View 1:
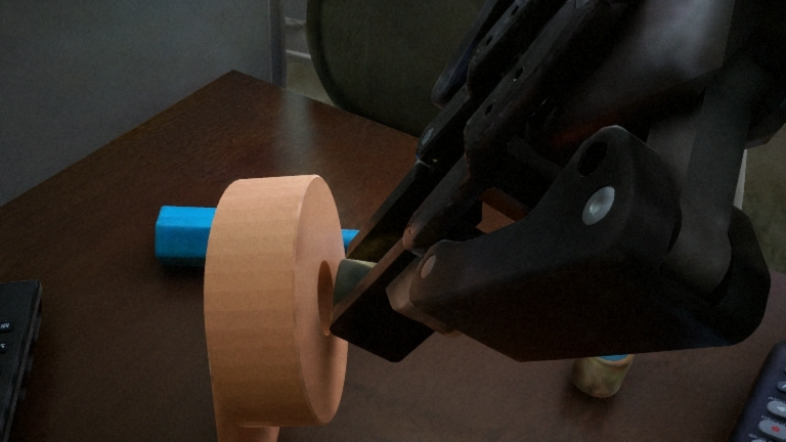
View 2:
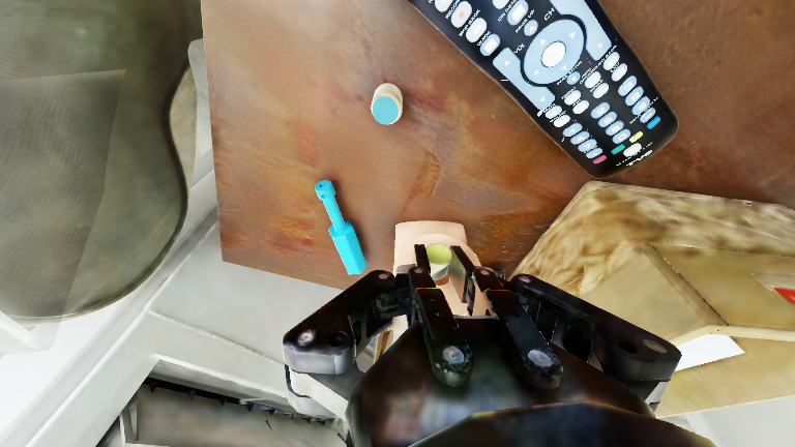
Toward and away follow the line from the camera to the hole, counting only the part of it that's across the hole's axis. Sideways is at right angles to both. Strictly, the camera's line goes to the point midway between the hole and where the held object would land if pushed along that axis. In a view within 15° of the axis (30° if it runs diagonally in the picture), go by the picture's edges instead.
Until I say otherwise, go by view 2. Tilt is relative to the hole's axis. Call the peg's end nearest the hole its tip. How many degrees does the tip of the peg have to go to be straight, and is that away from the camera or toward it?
12°, away from the camera
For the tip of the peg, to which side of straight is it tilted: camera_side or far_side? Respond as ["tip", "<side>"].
["tip", "camera_side"]
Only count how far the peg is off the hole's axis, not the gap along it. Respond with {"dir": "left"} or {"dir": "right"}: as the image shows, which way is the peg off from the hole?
{"dir": "left"}
